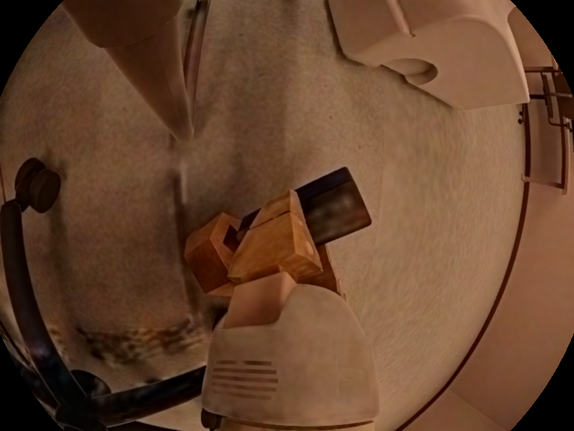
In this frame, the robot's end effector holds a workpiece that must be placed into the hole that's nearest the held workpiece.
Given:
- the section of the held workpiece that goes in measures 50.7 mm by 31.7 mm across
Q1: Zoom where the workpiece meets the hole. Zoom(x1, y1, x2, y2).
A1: zoom(180, 110, 400, 330)
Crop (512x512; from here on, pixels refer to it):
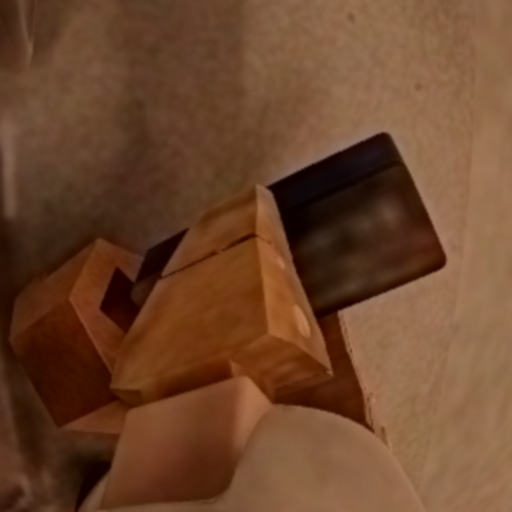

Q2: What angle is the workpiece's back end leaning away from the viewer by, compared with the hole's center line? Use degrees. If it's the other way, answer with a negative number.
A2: 0

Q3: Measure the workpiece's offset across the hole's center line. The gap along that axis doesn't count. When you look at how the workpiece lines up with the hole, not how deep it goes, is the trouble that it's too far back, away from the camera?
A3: No

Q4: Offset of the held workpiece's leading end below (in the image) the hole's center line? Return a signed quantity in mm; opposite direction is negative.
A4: 0.6

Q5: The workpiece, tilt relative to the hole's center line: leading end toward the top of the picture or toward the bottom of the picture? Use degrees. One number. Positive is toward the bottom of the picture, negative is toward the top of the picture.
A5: -6
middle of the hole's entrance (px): [145, 321]
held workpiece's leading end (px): [168, 309]
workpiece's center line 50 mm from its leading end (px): [261, 268]
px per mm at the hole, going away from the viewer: 1.2
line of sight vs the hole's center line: 55°
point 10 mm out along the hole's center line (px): [160, 312]
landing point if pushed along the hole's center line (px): [142, 324]
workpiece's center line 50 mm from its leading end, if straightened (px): [255, 257]
